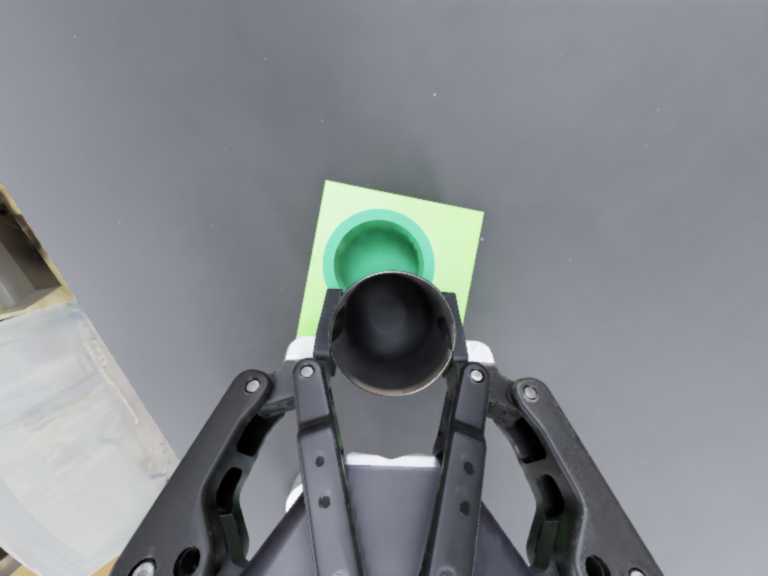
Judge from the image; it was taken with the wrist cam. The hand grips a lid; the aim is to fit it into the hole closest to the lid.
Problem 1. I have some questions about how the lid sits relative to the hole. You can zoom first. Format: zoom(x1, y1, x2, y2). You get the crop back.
zoom(210, 120, 560, 470)
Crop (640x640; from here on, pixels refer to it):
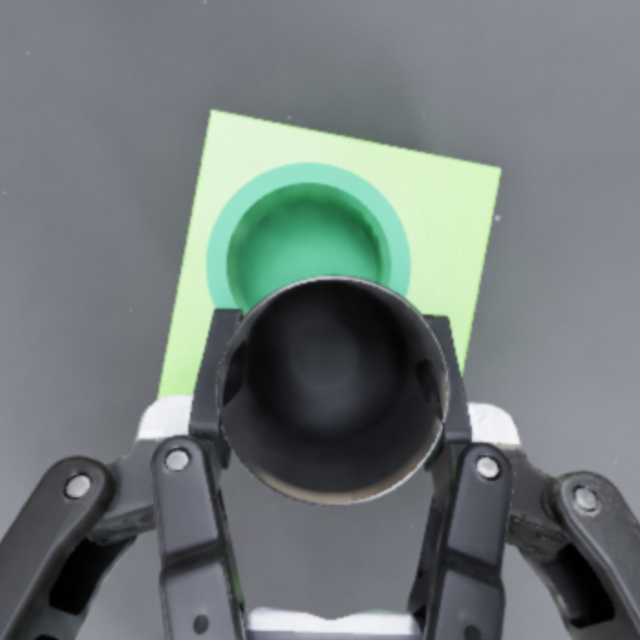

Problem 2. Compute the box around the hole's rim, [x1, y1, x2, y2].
[226, 183, 390, 347]

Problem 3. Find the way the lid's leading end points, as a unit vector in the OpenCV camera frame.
[-0.03, -0.07, 1.00]

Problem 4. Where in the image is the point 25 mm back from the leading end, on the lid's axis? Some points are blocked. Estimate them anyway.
(328,367)

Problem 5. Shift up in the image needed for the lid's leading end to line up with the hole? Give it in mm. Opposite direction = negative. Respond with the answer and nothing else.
29.8

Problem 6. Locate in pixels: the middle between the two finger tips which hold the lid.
(329,322)

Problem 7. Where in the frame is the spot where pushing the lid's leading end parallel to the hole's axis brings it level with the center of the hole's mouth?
(324,352)

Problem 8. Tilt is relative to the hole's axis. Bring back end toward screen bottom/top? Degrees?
Toward screen top, 3°

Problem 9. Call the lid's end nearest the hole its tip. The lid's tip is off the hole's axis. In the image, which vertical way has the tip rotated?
Up

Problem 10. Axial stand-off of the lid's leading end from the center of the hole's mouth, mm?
Can't tell exactly when looking along the axis: probably 0 to 15 mm. A side view would settle it.

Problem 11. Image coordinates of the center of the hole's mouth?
(309,265)

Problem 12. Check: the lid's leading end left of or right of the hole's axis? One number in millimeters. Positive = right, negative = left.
5.1

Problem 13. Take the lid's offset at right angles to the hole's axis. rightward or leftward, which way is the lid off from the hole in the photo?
rightward
